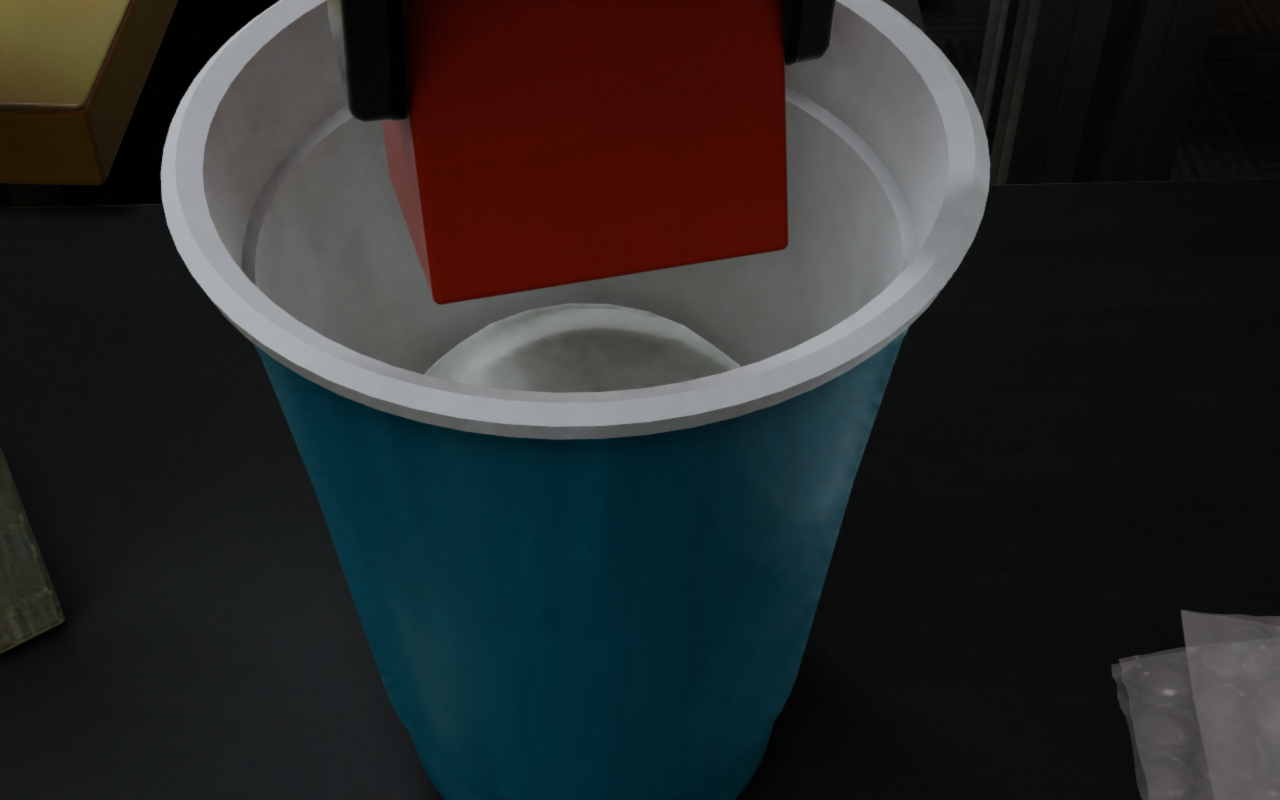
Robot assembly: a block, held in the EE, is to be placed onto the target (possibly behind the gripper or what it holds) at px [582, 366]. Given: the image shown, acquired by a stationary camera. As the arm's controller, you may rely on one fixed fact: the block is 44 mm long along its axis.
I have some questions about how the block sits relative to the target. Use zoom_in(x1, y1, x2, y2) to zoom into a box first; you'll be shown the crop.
zoom_in(250, 0, 910, 660)
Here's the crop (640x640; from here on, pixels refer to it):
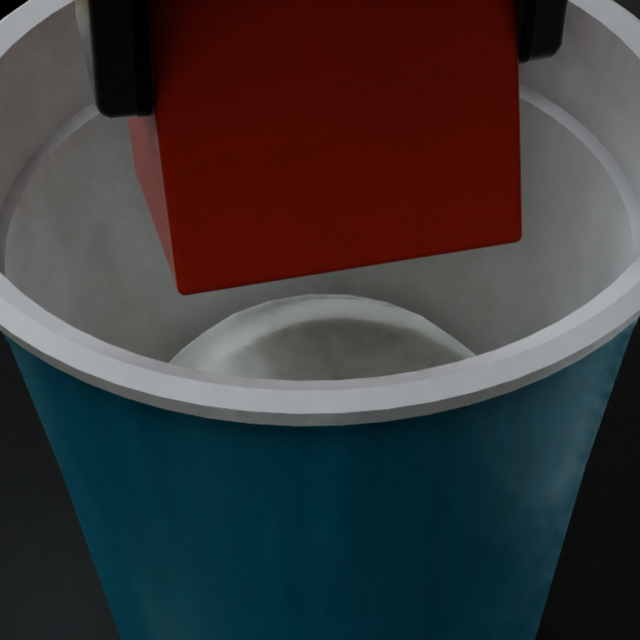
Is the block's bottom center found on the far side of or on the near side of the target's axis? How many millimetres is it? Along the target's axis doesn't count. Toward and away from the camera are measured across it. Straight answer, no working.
Far side, 1.6 mm
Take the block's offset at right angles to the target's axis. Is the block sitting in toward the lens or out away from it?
out
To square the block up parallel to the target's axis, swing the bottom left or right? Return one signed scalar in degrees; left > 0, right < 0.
3.0
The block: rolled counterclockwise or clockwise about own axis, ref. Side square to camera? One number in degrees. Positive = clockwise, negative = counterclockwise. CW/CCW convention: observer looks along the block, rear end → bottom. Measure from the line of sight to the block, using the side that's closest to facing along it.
-10.6
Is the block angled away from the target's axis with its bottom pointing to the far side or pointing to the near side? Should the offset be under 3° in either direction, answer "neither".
Near side
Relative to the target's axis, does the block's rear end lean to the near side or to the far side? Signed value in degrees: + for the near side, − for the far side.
-16.7
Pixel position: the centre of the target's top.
(322, 355)
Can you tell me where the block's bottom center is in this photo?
(317, 207)
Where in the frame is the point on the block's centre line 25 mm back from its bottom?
(302, 24)
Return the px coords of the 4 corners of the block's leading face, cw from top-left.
(135, 174), (429, 131), (524, 243), (179, 299)
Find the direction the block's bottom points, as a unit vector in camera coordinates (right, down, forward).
[0.06, 0.88, 0.48]
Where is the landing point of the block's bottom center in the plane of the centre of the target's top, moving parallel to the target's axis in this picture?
(321, 347)
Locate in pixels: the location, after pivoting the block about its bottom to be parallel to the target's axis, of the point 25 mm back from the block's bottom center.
(312, 49)
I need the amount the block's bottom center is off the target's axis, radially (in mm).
1.6 mm
